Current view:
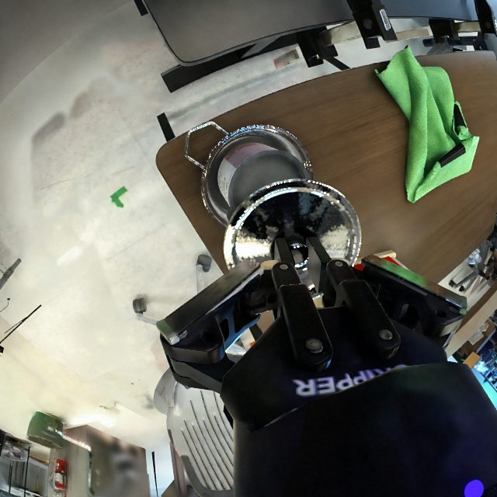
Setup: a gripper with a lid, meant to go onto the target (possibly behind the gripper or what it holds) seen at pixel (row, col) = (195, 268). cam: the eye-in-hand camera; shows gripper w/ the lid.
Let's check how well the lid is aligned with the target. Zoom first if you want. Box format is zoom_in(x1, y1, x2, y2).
zoom_in(210, 120, 440, 350)
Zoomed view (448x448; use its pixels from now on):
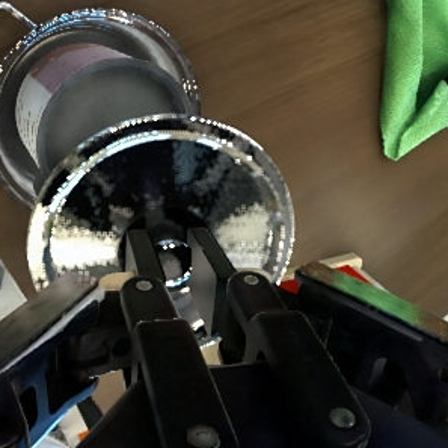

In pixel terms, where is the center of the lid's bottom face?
(164, 247)

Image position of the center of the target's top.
(114, 146)

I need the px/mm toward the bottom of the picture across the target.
2.5

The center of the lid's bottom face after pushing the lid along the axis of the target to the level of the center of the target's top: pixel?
(134, 211)

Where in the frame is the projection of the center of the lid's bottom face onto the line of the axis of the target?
(145, 174)

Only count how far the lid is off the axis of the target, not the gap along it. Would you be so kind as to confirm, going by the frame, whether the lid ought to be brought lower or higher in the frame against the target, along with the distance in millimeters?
Higher, 28.7 mm

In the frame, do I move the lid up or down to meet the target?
up

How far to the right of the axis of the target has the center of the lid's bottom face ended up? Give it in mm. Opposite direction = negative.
9.5

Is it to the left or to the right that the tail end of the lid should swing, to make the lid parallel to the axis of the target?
right

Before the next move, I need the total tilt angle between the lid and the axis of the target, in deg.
14.2 degrees
